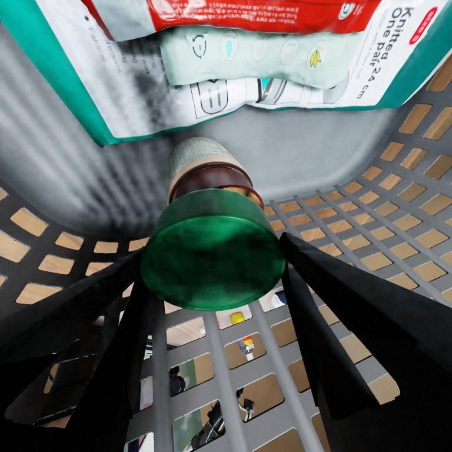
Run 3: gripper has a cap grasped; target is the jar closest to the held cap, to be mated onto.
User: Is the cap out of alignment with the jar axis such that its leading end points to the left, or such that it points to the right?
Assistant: right
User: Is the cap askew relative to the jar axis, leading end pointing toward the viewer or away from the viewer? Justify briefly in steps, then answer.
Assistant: Leading end at (214,242)
20 mm back along its center line: (215,269)
If it were straight, that would be at (225,271)
The difference has a component of 4.5 px toward the viewer
At about 0.97 px/mm, that's 4.5 / 0.97 = 4.6 mm
Its back end leans asin(4.6 / 20) = 13° that way, so its leading end points away from the viewer
=> away
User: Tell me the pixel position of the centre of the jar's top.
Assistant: (223,225)
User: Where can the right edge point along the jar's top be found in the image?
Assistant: (264,208)
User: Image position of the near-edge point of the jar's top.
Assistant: (210,188)
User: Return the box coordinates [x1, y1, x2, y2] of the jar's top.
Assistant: [176, 184, 264, 253]
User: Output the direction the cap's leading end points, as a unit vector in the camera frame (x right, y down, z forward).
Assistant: [-0.08, -0.57, 0.82]
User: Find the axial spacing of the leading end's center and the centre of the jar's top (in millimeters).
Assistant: 12.0
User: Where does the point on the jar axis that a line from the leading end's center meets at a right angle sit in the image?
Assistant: (229,238)
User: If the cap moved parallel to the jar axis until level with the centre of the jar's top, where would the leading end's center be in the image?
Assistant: (209,228)
